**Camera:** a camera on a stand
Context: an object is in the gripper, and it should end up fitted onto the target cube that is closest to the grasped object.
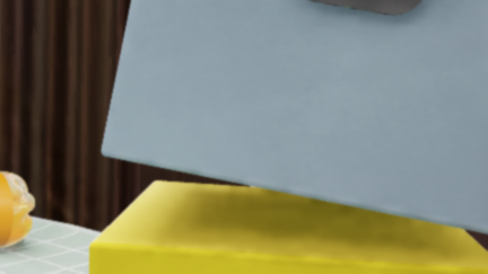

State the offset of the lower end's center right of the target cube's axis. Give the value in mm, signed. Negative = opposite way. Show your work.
Lower end at (289, 173), target cube at (289, 213)
Gap along the axis ≈ 8.4 mm
Pushed straight on, it lands at (288, 211)
Its miss has a component of 1.1 px left
Scale that way ≈ 4.73 px/mm
Offset = 1.1 / 4.73 = 0.2 mm
So: -0.2

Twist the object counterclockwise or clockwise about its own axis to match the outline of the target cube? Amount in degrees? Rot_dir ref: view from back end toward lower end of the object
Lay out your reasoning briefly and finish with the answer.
Across its lower end, its midline runs from (135, 140) to (457, 209)
Matched to the target cube, that would run from (135, 140) to (456, 209)
So it's rolled about 0°
So: 0°

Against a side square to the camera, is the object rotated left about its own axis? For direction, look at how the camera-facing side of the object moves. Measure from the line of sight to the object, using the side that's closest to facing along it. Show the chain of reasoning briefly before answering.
Across its lower end, its midline runs from (135, 140) to (457, 209)
Square to the camera, that would run from (136, 139) to (458, 210)
So it's rolled about 2° right
So: No
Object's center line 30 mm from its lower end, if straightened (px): (293, 35)
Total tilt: 9°
